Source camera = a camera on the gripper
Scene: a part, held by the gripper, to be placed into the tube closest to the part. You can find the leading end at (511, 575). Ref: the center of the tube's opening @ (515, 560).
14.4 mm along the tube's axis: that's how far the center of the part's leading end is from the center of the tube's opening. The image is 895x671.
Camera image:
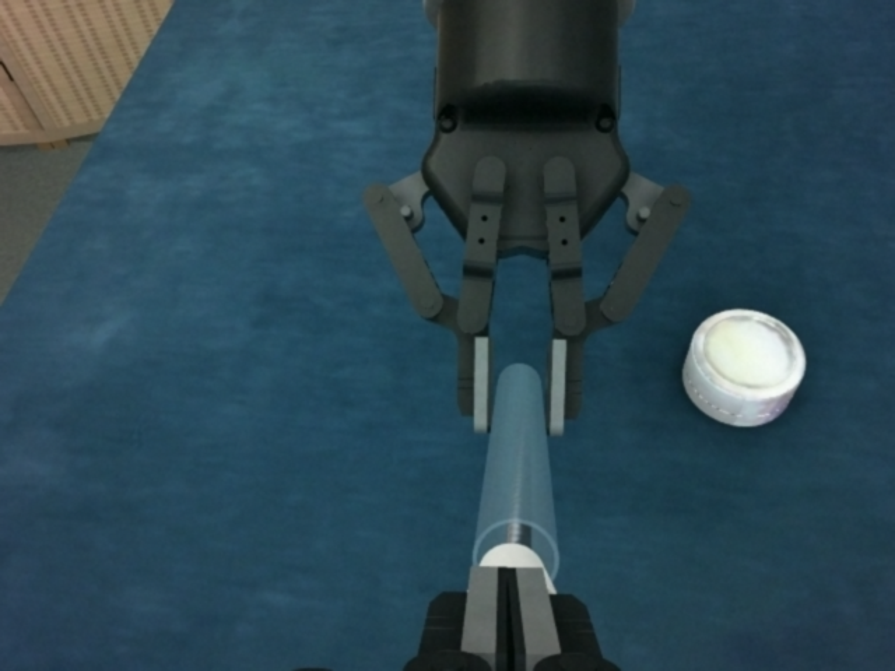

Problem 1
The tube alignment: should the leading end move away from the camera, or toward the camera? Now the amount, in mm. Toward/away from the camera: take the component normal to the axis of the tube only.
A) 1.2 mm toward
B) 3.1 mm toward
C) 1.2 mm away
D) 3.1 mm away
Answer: D
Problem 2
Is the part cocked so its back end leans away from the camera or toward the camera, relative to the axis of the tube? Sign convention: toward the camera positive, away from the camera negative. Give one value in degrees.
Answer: +5.0
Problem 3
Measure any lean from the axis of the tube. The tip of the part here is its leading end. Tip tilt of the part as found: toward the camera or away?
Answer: As found, the tip is tilted 5.0° away from the camera.
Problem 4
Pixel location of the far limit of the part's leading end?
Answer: (511, 608)
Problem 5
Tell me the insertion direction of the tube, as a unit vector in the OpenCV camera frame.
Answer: [0.09, -0.15, 0.98]
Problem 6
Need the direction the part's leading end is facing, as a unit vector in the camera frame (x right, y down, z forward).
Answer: [0.08, -0.07, 0.99]
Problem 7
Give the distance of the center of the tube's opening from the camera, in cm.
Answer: 19.9 cm
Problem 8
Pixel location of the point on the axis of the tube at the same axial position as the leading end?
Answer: (515, 588)
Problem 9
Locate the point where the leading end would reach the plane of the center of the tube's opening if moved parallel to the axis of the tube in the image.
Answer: (512, 548)
